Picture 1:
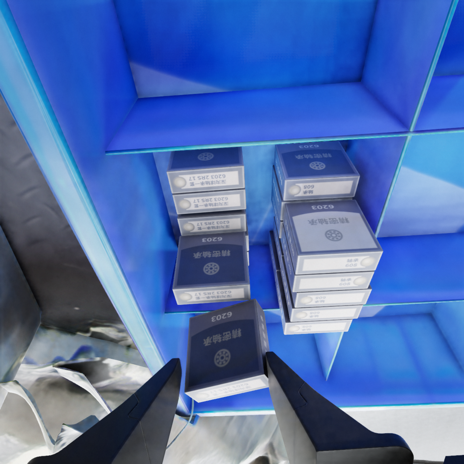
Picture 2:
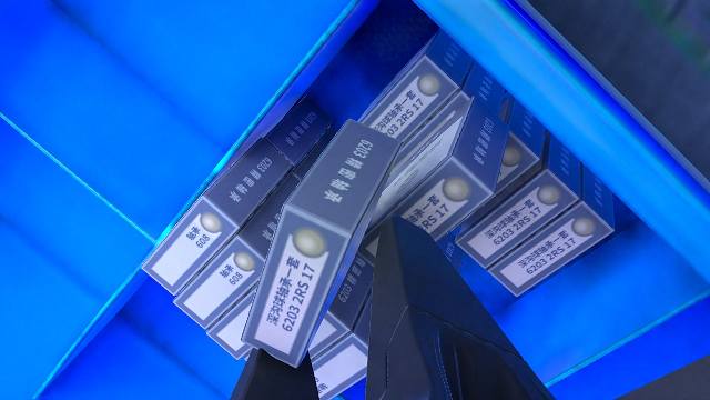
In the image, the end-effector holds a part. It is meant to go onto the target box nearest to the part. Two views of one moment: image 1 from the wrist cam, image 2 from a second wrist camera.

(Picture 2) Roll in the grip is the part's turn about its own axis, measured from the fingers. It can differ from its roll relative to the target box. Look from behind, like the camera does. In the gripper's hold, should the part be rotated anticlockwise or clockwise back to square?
It should be rotated clockwise by 20 degrees.
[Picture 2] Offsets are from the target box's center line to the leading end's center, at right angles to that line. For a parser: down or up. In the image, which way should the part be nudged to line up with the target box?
up
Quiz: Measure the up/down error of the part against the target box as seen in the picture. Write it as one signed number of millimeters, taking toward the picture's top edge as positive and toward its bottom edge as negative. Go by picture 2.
-4.9 mm
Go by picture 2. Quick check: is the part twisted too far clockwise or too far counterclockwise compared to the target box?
counterclockwise
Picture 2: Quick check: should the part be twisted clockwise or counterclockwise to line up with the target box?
clockwise
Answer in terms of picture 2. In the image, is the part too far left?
Yes
